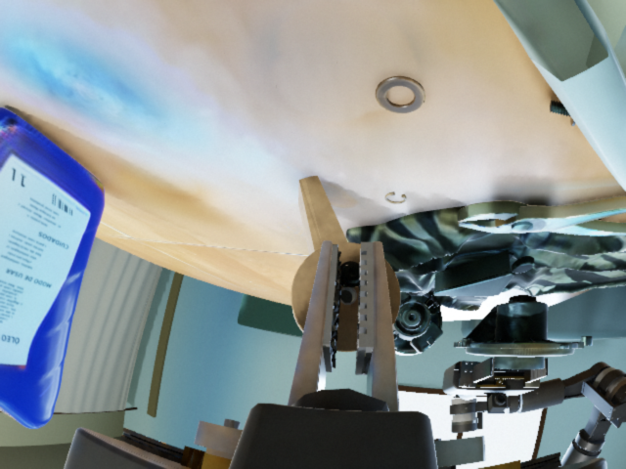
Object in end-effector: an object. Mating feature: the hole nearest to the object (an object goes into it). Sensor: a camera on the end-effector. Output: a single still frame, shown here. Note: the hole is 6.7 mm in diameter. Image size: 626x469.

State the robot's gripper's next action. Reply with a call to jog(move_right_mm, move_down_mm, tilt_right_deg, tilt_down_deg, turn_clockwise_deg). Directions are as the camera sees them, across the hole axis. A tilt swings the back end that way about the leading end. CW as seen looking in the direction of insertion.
jog(3.6, 3.0, -5, 9, 0)

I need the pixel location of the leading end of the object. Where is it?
[345, 282]

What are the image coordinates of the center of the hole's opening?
[347, 295]

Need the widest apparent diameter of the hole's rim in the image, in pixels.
15

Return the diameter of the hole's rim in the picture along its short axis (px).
15

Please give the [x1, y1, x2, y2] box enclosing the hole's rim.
[340, 288, 355, 303]

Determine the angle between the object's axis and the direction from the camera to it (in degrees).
24

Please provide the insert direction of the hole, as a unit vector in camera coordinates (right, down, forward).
[-0.05, 0.32, 0.95]

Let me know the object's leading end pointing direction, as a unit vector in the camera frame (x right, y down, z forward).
[-0.14, 0.46, 0.87]

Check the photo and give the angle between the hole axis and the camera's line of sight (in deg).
12

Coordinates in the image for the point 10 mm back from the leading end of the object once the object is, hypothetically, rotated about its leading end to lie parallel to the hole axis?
[350, 277]

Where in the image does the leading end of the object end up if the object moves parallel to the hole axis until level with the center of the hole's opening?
[339, 288]
